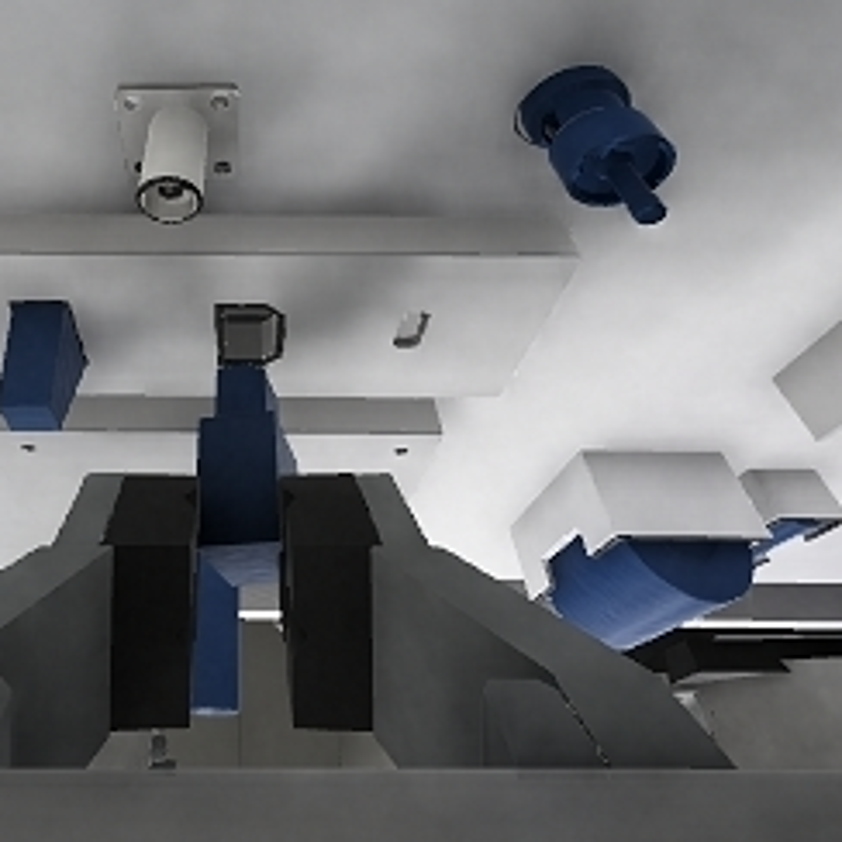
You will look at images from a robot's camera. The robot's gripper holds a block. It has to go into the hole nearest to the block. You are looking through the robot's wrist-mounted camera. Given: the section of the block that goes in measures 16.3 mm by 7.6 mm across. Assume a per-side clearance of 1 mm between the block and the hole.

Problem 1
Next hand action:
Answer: Roll the block 14° clockwise, as seen from its tail end. Then slide it straight in.
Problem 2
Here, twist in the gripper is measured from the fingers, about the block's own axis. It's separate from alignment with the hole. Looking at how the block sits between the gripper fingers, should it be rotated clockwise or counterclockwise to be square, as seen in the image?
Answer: Clockwise
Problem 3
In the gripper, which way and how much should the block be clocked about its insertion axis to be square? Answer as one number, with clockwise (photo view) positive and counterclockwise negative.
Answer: 14°
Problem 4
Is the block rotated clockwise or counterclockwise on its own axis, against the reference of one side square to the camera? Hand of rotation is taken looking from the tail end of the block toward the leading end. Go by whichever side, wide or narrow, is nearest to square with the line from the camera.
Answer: Counterclockwise
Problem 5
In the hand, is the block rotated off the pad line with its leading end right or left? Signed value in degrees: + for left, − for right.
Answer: 0
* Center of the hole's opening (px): (250, 336)
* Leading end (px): (249, 387)
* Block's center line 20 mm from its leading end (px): (253, 525)
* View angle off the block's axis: 65°
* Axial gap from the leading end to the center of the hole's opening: 0.0097 m
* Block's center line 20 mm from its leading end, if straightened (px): (251, 524)
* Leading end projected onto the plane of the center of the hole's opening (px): (249, 335)
